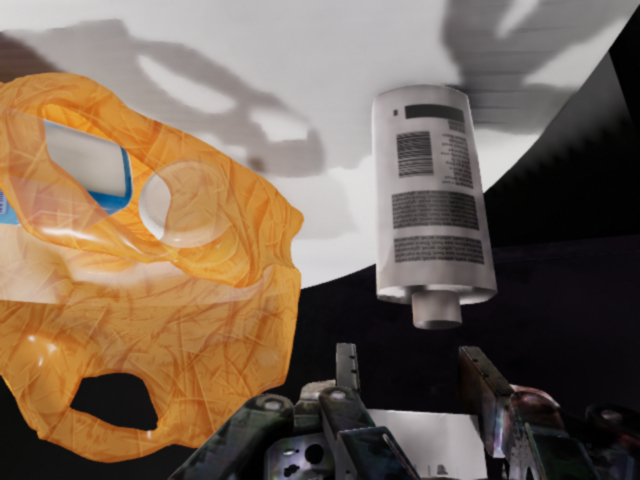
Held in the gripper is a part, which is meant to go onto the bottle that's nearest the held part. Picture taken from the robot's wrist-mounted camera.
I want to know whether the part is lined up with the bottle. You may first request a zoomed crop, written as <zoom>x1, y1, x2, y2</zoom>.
<zoom>300, 250, 530, 480</zoom>
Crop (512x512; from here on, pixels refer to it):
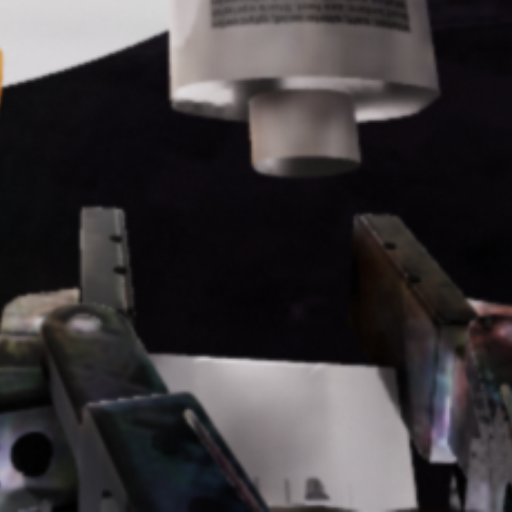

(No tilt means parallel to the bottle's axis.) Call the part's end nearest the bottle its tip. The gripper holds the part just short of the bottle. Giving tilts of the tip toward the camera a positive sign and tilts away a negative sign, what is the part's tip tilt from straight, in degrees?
-1.8°

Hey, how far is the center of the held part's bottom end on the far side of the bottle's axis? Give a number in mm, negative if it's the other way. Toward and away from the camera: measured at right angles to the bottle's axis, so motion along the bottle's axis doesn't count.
+0.3

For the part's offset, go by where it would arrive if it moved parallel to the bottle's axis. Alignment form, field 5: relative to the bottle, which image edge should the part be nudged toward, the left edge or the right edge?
Right edge

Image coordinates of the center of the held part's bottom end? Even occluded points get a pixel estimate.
(249, 361)

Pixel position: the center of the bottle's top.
(306, 167)

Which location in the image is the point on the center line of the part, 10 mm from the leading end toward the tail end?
(251, 430)

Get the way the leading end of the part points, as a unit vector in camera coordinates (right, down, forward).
[0.05, -0.91, 0.42]

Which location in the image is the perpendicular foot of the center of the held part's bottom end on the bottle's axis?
(323, 363)

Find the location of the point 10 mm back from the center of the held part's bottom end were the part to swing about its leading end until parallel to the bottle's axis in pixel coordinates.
(252, 430)

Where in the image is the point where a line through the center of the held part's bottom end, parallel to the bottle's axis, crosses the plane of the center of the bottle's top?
(238, 168)
